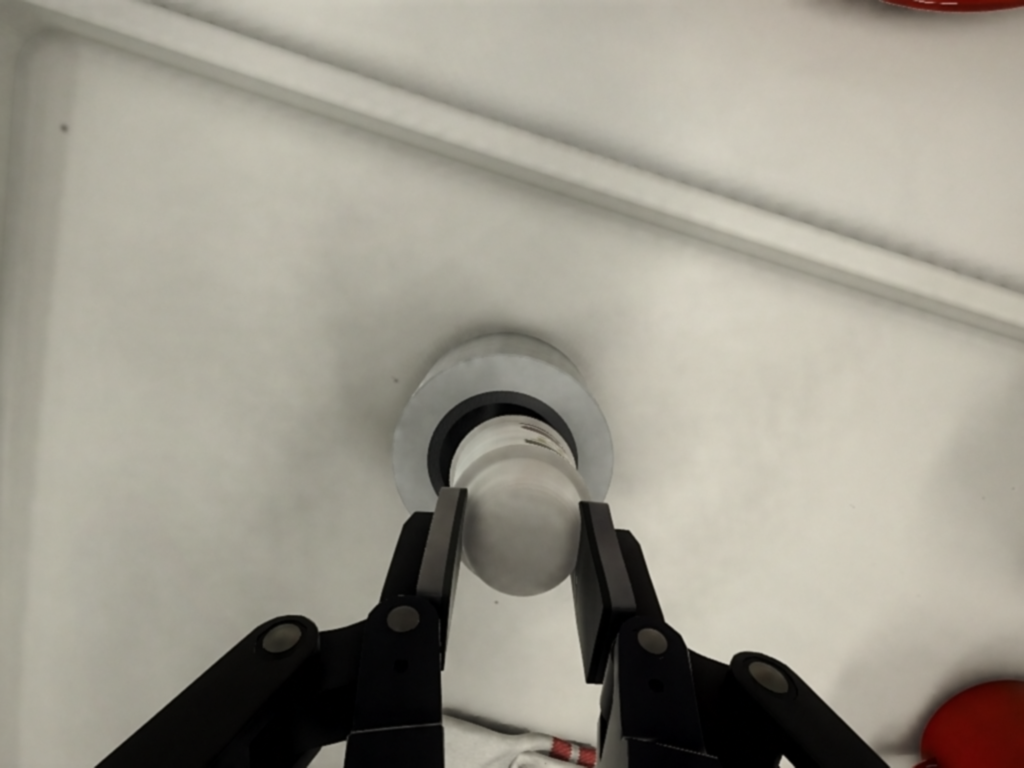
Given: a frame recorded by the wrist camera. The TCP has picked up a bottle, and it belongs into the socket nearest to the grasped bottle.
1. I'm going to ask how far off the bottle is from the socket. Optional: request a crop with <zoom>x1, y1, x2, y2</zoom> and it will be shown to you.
<zoom>310, 350, 700, 740</zoom>
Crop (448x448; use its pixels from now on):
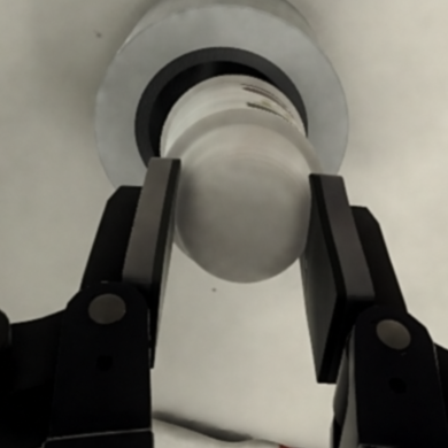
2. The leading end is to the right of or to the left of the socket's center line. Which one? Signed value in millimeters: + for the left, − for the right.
-4
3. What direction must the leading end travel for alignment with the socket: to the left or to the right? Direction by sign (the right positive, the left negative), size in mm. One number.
-4
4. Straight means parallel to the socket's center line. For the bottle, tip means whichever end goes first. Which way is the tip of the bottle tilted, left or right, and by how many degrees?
Left, 2 degrees
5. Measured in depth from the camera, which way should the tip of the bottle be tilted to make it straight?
Toward the camera
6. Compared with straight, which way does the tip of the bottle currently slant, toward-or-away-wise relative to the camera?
Away from the camera
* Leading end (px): (233, 146)
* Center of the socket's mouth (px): (221, 130)
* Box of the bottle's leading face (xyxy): [160, 74, 305, 218]
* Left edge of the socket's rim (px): (148, 128)
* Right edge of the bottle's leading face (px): (305, 147)
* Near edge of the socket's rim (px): (222, 60)
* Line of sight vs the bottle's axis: 13°
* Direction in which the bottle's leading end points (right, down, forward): [-0.04, -0.04, 1.00]
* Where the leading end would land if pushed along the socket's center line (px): (233, 137)
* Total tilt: 12°
